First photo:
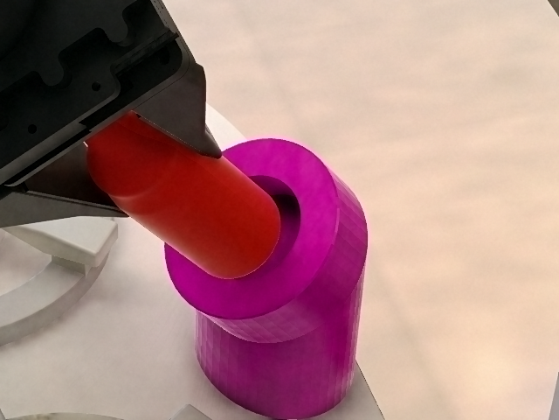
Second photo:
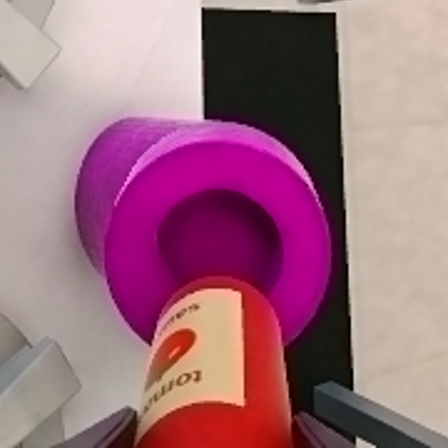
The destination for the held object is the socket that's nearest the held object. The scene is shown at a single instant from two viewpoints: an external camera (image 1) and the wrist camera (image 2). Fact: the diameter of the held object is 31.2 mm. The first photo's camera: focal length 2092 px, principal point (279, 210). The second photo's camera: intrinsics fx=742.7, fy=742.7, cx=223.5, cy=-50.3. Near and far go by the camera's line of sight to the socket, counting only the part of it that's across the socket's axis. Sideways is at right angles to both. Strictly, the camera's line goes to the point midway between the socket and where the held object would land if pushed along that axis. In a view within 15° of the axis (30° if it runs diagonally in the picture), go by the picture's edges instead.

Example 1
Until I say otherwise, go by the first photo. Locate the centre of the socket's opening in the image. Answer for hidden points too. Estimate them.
(249, 227)
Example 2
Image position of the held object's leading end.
(238, 233)
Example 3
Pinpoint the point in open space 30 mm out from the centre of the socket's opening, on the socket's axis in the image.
(207, 191)
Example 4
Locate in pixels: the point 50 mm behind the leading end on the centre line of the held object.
(160, 172)
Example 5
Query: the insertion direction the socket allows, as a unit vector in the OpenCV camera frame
[0.43, 0.38, 0.82]
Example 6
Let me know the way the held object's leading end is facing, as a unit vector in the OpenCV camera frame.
[0.44, 0.37, 0.82]
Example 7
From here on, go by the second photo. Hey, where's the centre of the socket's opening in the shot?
(217, 254)
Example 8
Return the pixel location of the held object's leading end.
(218, 335)
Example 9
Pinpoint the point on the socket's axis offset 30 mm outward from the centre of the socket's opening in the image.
(216, 305)
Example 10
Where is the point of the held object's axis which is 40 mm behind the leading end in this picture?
(214, 438)
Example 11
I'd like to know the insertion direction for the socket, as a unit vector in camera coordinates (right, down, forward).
[0.00, 0.01, 1.00]
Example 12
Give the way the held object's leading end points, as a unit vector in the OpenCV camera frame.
[0.01, 0.01, 1.00]
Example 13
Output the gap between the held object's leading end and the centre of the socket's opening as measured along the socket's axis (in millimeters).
19.3 mm
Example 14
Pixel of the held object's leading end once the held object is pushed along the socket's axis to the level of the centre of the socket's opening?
(218, 300)
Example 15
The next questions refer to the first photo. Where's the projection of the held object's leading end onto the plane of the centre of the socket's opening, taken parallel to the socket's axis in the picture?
(264, 255)
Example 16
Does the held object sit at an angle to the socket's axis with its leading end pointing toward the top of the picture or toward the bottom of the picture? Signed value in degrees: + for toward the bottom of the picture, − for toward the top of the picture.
-1
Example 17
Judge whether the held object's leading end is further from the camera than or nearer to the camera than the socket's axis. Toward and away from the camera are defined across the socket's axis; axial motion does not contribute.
nearer
